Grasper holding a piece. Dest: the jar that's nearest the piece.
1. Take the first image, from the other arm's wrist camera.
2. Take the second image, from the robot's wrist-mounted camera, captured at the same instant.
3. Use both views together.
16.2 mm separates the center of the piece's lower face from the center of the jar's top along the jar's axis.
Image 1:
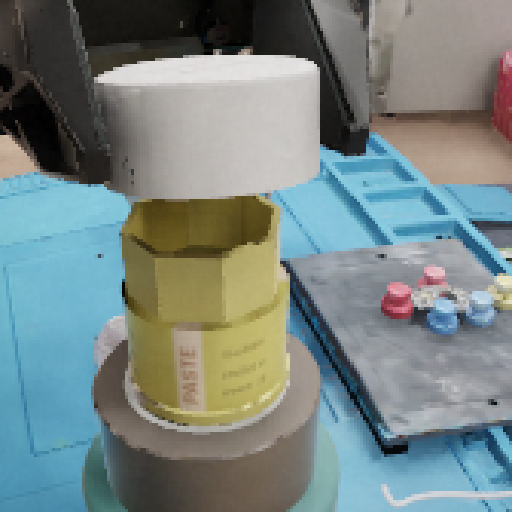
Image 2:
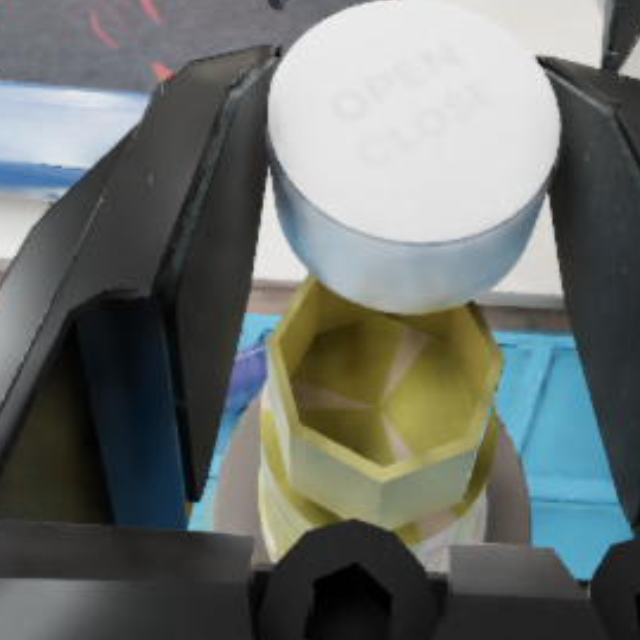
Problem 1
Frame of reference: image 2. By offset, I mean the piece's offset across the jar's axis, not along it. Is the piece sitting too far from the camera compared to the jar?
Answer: Yes
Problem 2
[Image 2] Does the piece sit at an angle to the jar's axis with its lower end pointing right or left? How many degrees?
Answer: 0 degrees
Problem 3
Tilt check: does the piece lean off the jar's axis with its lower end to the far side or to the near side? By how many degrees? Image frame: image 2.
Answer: far side, 12 degrees
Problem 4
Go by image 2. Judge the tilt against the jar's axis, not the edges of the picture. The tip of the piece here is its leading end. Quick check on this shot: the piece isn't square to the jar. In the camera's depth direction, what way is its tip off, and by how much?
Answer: Away from the camera, 12°
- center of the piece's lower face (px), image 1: [210, 170]
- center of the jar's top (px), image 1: [202, 218]
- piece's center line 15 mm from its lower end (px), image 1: [206, 80]
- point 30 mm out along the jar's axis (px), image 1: [196, 66]
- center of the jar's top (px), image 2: [385, 349]
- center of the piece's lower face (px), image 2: [405, 180]
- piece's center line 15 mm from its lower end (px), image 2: [412, 113]
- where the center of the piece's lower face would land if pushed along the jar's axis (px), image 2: [396, 257]
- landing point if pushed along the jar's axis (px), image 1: [213, 255]
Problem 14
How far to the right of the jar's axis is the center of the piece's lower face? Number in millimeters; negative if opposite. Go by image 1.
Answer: 2
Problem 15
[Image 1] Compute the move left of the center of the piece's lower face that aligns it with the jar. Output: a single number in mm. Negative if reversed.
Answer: 2
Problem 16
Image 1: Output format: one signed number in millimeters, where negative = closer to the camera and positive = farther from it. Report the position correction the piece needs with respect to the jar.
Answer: 14
